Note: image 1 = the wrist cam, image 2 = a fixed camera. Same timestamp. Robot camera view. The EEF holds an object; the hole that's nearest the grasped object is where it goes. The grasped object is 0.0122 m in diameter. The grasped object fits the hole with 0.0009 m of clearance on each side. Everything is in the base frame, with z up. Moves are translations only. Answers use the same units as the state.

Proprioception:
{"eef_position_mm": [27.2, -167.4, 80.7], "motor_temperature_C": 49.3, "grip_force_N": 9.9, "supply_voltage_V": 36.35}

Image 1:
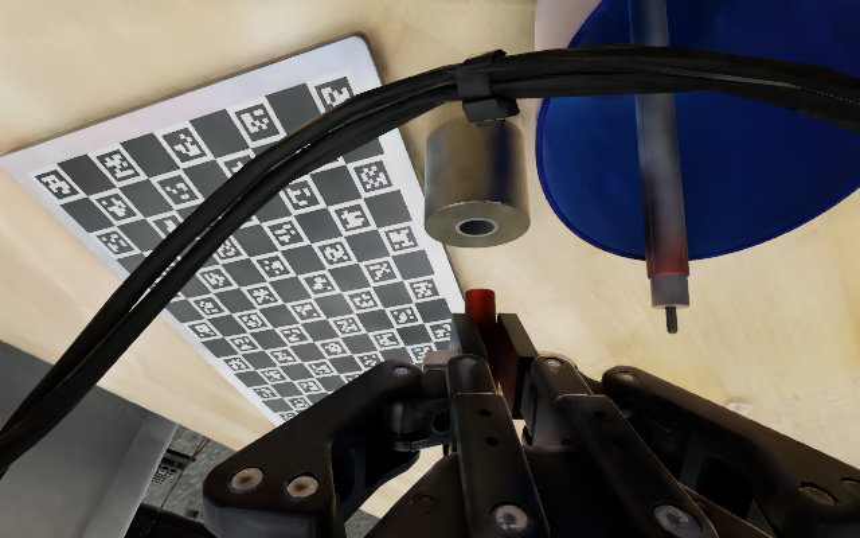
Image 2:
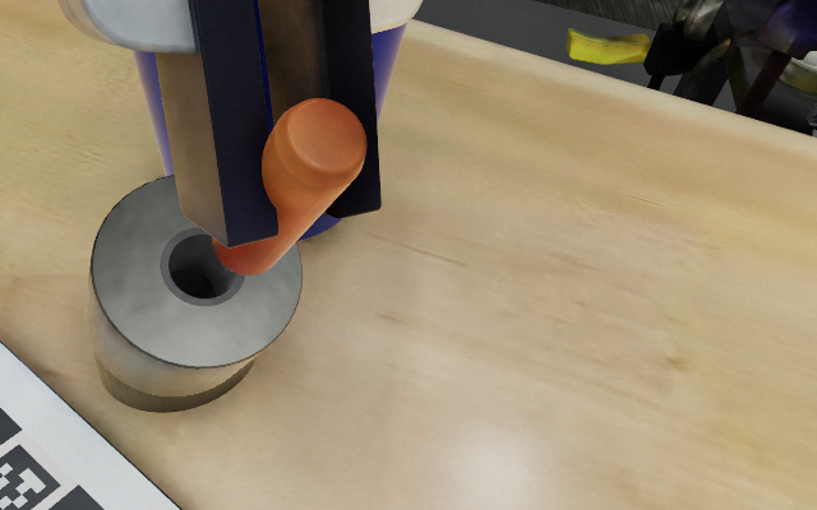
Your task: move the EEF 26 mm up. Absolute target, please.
[27.2, -167.4, 106.7]
